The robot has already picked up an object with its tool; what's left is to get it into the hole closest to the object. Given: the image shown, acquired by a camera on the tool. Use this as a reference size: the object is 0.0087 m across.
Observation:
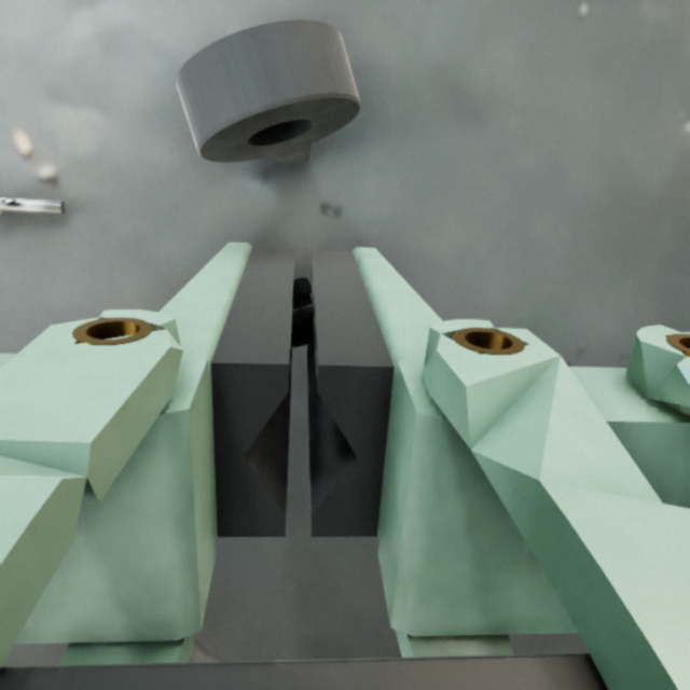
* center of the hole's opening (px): (280, 133)
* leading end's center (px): (293, 279)
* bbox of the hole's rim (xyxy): [247, 119, 313, 145]
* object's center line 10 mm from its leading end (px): (310, 333)
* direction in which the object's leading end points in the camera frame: [-0.30, -0.95, -0.09]
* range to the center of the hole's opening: 10.6 cm
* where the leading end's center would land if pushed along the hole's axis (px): (250, 138)
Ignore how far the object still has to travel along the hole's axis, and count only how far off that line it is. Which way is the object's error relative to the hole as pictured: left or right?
Left
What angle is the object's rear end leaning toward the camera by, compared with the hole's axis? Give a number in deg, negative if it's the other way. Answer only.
2
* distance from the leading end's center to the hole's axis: 5.7 mm
